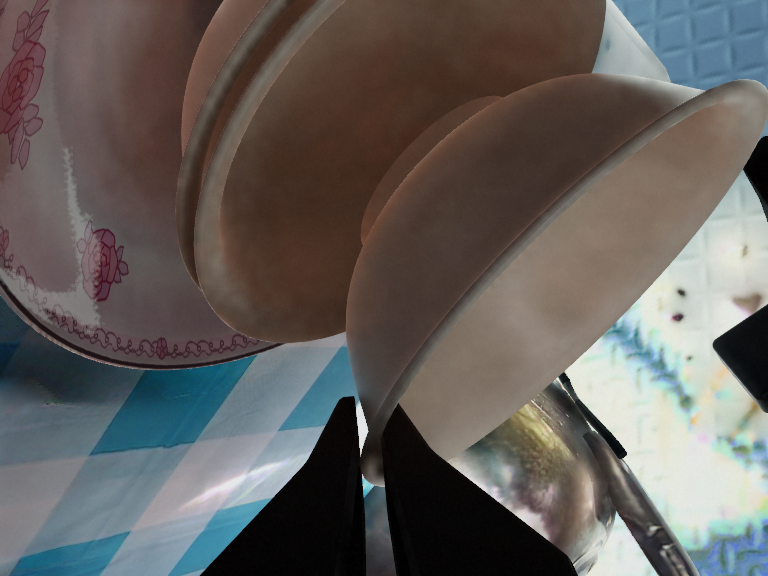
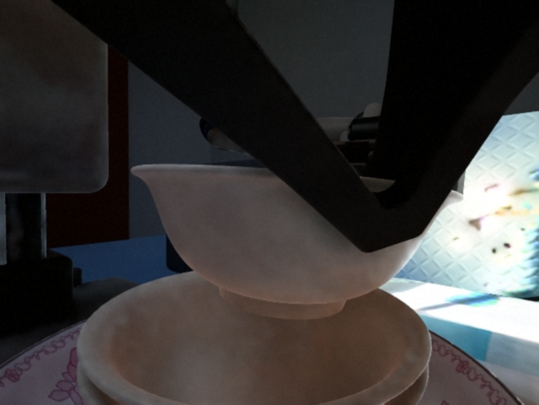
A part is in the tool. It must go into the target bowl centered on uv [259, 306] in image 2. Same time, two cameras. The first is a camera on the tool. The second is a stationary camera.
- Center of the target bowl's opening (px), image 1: [418, 158]
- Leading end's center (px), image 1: [440, 180]
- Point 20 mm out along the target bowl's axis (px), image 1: [478, 212]
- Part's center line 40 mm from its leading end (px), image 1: [560, 296]
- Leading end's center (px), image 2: [281, 294]
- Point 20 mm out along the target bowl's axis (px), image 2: [259, 252]
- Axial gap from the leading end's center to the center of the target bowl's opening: 2.1 mm
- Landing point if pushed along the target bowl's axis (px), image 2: [281, 300]
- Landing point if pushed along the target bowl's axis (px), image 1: [434, 175]

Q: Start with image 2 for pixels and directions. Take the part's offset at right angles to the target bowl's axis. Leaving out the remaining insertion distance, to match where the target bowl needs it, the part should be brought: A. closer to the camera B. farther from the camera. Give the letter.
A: A

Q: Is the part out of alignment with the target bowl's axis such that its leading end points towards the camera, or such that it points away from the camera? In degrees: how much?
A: Towards, 1°

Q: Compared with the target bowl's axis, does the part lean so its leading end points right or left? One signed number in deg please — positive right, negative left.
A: -4

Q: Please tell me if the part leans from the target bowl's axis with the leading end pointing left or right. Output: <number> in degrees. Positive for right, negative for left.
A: -4

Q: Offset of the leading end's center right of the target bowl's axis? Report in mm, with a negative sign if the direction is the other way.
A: 8.4

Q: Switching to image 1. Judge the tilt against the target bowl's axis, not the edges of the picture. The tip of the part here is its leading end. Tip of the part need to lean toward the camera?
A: No

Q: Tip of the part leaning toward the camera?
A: Yes
